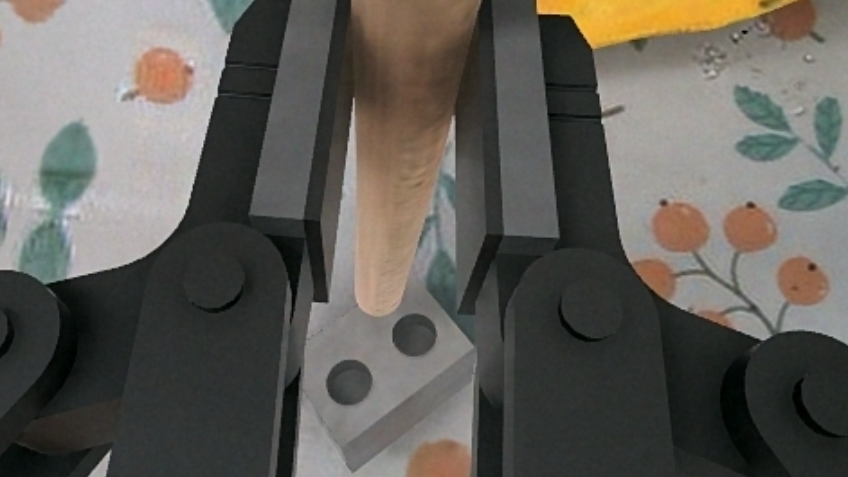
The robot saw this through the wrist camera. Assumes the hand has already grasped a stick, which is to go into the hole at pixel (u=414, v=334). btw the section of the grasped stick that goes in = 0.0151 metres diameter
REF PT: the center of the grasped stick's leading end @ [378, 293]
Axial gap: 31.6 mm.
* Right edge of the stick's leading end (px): [402, 290]
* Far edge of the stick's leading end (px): [376, 269]
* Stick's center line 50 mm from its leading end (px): [383, 249]
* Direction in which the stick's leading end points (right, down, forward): [0.00, 0.41, 0.91]
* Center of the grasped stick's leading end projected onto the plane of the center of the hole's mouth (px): [385, 331]
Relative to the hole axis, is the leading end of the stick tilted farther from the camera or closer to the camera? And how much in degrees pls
Farther, 13 degrees
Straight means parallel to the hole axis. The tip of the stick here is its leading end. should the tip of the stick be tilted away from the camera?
no
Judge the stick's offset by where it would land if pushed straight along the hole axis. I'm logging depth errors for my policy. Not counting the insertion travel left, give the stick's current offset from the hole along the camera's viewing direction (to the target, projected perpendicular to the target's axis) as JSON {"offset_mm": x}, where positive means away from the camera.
{"offset_mm": 2.4}
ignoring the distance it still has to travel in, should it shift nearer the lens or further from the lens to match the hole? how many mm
nearer the lens, 2.4 mm
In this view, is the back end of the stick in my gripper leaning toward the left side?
No
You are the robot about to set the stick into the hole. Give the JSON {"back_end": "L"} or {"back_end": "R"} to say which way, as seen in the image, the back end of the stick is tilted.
{"back_end": "R"}
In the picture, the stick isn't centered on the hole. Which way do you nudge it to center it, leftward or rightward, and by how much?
Rightward, 9.9 mm
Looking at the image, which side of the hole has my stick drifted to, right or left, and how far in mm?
Left, 9.9 mm
